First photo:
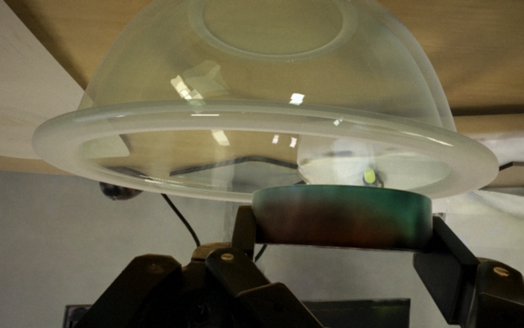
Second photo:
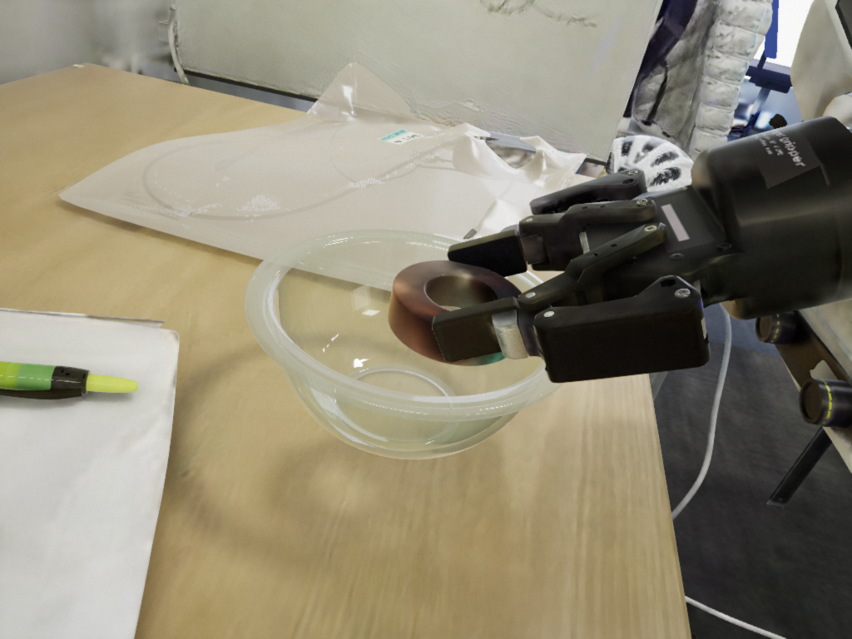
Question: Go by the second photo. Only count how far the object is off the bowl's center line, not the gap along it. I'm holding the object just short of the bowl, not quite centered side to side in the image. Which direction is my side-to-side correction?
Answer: Leftward.
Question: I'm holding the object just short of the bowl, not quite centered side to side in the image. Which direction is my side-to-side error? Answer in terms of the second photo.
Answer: Rightward.
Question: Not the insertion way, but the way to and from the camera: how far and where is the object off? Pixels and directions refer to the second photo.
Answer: 29 mm too close to the camera
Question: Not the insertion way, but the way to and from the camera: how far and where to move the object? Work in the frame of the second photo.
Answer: 29 mm farther from the camera
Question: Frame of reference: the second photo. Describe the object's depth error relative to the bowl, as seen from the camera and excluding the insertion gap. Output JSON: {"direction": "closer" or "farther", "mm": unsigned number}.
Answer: {"direction": "closer", "mm": 29}
